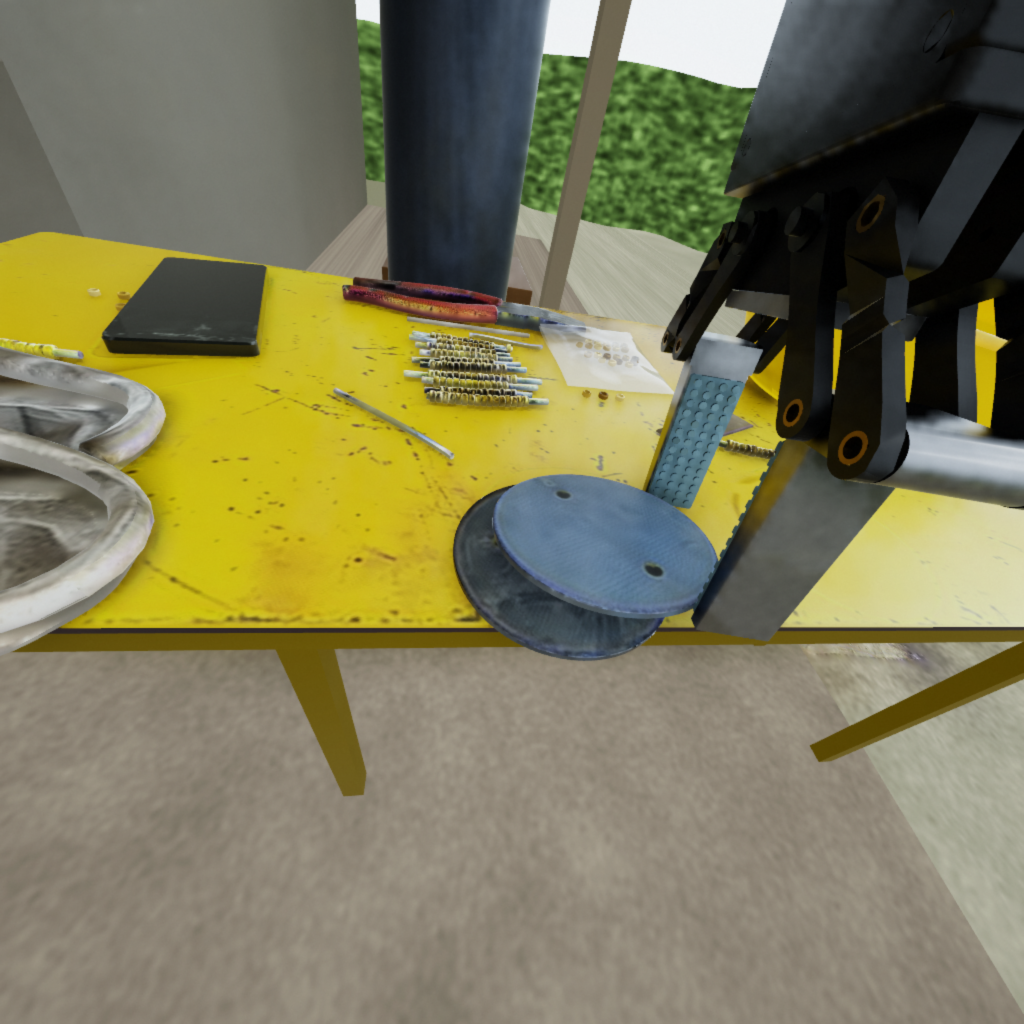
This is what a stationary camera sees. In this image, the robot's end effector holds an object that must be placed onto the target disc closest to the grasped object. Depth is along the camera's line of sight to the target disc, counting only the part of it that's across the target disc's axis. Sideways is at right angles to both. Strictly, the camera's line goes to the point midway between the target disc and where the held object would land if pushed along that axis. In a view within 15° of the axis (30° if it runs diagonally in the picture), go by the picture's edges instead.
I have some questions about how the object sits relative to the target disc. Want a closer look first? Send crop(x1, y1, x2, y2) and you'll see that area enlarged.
crop(330, 320, 840, 830)
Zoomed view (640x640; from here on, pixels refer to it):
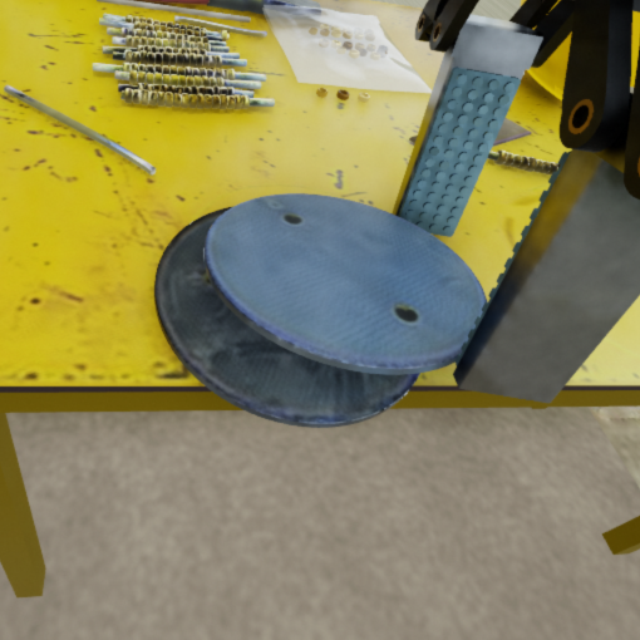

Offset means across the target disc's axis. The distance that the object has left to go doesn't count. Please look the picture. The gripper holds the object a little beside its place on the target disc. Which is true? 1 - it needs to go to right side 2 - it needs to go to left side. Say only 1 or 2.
2

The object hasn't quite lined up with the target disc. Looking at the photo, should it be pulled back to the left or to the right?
It should be pulled back to the left.

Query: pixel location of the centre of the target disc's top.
(293, 292)

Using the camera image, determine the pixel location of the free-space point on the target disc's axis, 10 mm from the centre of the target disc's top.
(301, 271)

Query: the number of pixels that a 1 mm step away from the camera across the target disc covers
2.3

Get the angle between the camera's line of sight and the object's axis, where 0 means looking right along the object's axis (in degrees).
57°

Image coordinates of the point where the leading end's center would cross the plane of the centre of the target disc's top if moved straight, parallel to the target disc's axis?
(332, 286)

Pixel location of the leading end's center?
(341, 267)

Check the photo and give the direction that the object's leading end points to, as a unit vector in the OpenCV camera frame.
[-0.13, 0.83, 0.55]

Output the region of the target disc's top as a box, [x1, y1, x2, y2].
[154, 203, 428, 422]

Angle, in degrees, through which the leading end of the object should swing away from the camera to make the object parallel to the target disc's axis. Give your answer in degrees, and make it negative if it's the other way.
8

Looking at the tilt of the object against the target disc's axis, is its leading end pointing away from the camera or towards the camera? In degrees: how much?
Towards, 8°

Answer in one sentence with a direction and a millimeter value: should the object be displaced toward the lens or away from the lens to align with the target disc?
It should be displaced 9.7 mm toward the lens.

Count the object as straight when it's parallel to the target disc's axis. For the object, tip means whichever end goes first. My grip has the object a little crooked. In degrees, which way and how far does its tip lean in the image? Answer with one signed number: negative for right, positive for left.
-6°

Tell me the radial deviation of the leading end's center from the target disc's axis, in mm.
14.3 mm
